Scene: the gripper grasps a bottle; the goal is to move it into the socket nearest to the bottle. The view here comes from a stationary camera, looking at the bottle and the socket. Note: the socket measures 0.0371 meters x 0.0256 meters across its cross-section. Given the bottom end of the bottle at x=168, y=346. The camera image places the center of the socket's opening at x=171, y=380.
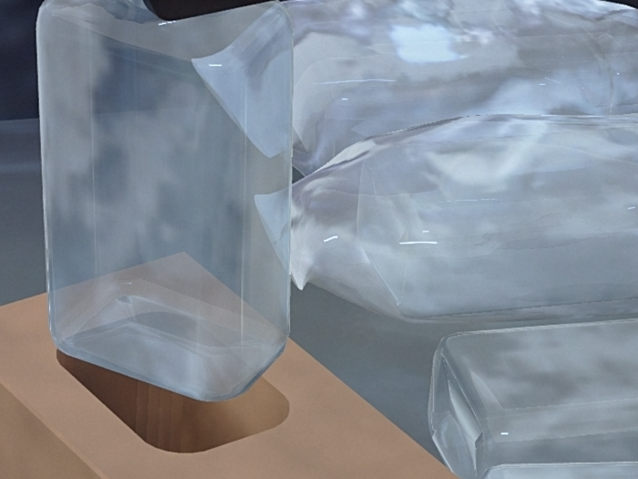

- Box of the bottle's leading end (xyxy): [54, 287, 284, 408]
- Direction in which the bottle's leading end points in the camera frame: [0.01, 0.81, 0.59]
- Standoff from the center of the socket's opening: 5.2 mm
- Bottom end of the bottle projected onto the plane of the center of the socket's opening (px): x=167, y=374
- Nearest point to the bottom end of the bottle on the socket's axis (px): x=173, y=351
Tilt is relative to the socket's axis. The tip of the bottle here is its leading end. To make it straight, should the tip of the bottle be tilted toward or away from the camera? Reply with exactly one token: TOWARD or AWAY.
TOWARD
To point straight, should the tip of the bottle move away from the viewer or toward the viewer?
toward
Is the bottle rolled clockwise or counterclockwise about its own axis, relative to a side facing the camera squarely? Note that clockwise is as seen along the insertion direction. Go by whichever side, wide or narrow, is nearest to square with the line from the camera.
Clockwise
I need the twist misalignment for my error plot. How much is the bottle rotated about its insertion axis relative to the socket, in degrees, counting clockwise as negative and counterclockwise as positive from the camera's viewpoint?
26°
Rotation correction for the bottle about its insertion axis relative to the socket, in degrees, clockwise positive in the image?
+26
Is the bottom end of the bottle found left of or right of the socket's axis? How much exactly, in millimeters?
Left, 0.8 mm
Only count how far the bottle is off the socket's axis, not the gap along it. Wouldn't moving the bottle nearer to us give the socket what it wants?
Yes
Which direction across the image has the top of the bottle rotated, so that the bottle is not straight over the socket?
Left
